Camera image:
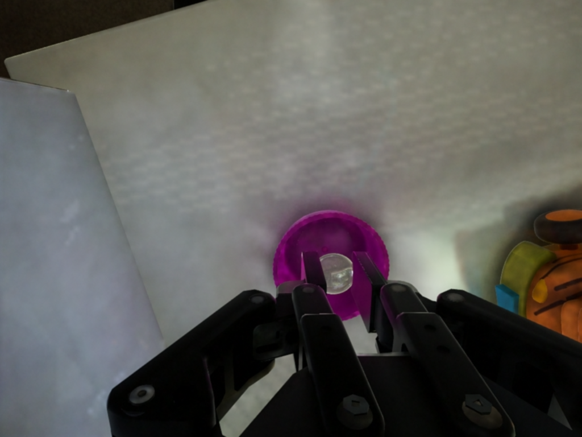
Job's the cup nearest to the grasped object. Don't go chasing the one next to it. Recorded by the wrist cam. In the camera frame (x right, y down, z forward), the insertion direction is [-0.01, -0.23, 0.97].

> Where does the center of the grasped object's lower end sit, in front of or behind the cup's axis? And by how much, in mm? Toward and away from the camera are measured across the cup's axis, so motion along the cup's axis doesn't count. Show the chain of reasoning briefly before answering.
Leading end at (332, 271), cup at (331, 270)
Gap along the axis ≈ 3.0 mm
Pushed straight in, it lands at (331, 269)
Its miss has a component of 0.7 px toward the viewer
Scale that way ≈ 1.86 px/mm
Offset = 0.7 / 1.86 = 0.4 mm
So: in front, 0.4 mm
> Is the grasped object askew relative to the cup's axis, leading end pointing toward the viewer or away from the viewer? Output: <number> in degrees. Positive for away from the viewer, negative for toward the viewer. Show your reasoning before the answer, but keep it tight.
If it were straight, the grasped object would be seen about 23° from end-on
It's seen about 27° from end-on
Its rear end leans 27 - 23 = 4° away from the viewer, so its leading end points toward the viewer
So: -4
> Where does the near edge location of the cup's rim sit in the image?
(315, 220)
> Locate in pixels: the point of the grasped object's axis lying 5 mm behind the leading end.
(334, 276)
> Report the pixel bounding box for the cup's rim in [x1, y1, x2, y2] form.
[277, 217, 385, 319]
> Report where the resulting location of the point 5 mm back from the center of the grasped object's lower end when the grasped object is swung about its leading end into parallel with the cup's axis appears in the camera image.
(334, 275)
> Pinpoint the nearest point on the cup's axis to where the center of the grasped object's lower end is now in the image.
(332, 272)
